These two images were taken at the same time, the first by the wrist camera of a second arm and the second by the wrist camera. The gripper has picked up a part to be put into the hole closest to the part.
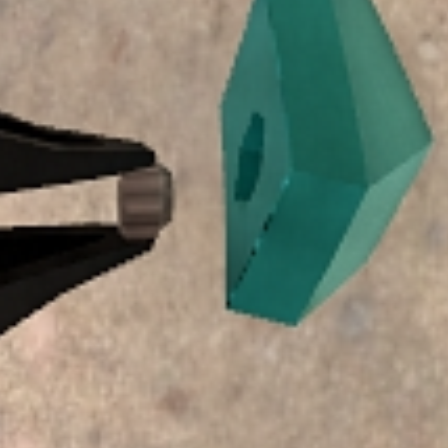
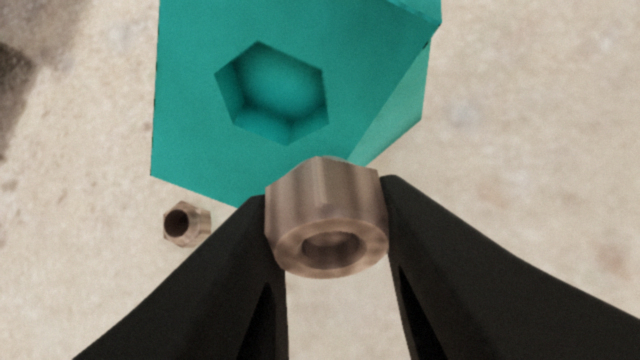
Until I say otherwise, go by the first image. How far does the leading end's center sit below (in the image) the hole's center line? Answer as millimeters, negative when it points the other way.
13
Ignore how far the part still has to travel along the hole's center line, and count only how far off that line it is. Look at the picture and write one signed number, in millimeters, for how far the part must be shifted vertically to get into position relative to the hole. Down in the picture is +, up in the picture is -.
-13 mm
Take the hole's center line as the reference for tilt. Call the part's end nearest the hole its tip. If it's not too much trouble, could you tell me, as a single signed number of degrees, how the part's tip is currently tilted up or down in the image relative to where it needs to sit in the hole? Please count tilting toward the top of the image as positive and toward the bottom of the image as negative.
+14°
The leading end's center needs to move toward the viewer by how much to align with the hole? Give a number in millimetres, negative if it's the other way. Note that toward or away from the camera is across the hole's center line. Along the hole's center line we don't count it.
7
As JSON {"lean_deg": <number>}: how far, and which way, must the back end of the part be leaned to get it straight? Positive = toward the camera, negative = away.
{"lean_deg": 5}
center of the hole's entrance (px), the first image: (249, 161)
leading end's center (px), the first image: (171, 196)
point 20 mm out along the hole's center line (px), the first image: (186, 146)
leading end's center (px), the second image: (323, 180)
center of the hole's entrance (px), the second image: (273, 99)
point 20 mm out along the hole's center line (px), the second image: (245, 163)
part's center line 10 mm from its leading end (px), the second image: (328, 223)
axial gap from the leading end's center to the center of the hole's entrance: 20 mm
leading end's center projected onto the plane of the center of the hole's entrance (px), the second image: (339, 113)
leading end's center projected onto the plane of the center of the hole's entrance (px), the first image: (233, 211)
